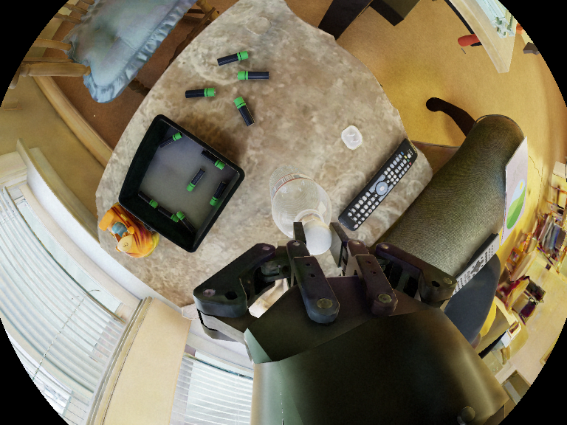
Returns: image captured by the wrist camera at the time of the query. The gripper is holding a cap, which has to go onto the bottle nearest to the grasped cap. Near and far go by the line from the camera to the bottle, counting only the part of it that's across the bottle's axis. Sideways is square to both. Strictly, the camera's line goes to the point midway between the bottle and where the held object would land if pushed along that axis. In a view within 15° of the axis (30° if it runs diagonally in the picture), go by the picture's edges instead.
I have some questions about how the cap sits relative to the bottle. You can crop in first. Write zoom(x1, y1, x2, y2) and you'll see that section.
zoom(270, 190, 370, 290)
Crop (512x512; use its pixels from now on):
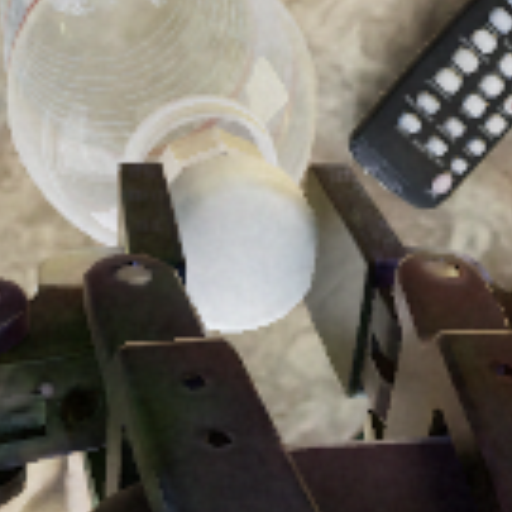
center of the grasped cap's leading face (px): (229,233)
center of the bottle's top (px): (218,205)
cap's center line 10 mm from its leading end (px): (239,256)
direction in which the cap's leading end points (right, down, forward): [-0.02, -0.26, 0.97]
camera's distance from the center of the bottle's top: 17.8 cm
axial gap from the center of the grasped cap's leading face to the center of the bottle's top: 5.8 mm
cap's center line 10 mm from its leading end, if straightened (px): (244,262)
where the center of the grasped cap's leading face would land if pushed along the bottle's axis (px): (221,217)
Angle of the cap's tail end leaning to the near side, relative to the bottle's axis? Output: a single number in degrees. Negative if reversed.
7
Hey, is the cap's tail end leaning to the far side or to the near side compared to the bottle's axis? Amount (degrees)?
near side, 7°
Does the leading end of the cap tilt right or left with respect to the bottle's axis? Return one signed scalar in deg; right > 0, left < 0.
1
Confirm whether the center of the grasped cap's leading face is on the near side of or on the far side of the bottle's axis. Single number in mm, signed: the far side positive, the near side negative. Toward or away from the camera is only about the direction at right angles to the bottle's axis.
2.4
